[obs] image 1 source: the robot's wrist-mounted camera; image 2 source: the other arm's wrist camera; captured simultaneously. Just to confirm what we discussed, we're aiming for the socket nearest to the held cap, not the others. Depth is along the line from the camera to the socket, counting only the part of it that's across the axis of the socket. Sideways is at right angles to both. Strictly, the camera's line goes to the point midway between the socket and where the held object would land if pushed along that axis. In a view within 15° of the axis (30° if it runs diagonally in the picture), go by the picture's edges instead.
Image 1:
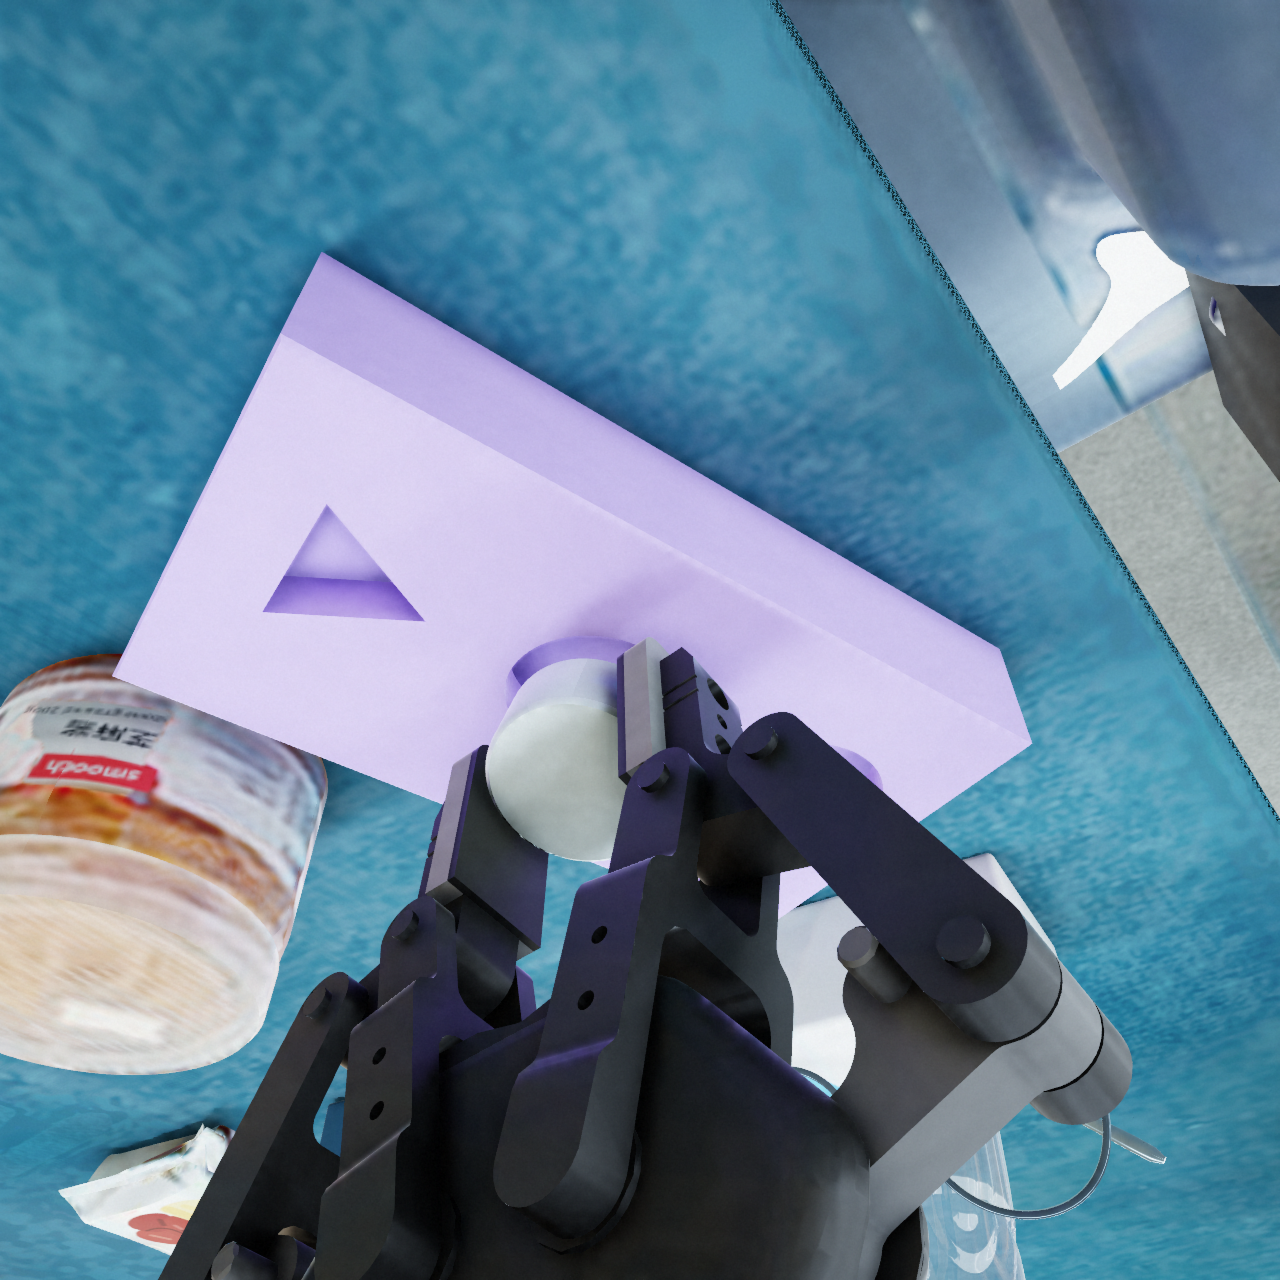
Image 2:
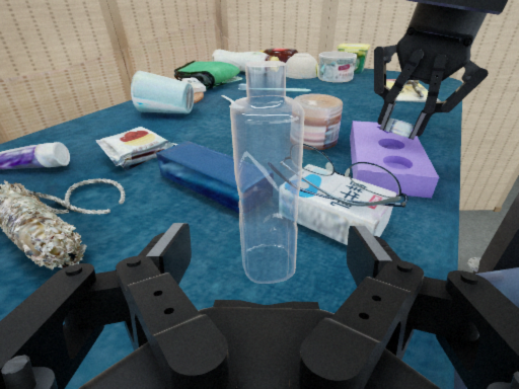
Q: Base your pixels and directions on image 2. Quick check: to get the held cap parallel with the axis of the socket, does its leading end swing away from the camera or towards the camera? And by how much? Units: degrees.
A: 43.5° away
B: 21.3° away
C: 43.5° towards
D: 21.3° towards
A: B
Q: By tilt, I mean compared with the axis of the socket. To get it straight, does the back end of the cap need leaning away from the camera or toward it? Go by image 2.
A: Toward the camera
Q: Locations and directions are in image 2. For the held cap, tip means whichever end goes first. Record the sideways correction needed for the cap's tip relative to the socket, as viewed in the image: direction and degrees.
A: Right, 8.8°
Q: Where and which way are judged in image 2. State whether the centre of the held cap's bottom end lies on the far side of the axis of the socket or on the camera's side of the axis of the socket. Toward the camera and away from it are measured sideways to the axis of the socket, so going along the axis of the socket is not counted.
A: Far side
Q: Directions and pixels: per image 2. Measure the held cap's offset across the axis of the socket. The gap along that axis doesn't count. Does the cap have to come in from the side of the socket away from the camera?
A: Yes
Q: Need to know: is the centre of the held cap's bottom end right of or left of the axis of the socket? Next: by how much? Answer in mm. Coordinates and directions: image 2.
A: Right, 3.2 mm
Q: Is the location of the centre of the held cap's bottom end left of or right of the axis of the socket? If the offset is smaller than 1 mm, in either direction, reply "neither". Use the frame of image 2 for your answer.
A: Right
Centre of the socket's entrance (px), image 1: [593, 698]
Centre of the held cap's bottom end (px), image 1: [593, 738]
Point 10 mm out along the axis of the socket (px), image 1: [591, 735]
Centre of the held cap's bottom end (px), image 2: [396, 134]
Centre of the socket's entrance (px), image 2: [391, 143]
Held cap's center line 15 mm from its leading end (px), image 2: [400, 123]
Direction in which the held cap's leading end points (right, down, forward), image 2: [-0.28, 0.91, 0.31]
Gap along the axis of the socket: 14.3 mm
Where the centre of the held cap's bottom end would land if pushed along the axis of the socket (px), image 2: [393, 143]
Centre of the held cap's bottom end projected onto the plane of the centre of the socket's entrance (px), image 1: [595, 685]
